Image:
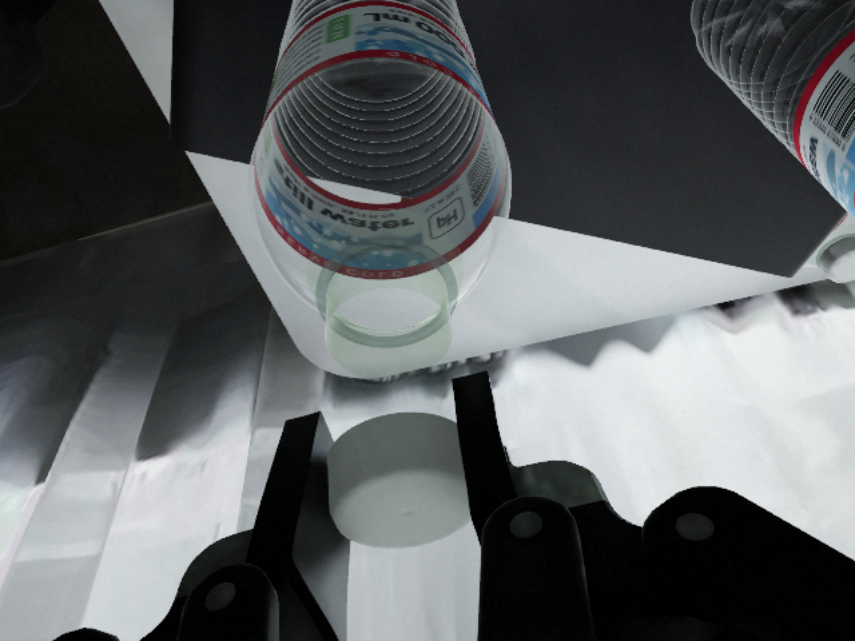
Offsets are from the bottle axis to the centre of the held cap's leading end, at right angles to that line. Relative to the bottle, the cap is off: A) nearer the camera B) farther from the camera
B

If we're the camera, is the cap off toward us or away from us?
away from us

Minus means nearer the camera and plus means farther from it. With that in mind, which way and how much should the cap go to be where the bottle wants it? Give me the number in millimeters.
-16.5 mm

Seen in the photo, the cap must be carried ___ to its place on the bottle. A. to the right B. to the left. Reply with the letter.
B

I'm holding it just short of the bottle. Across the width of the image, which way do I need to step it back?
To the left.

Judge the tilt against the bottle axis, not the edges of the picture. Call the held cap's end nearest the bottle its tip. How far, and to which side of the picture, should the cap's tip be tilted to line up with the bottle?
3° to the right

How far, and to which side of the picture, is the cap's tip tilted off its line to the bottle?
3° to the left
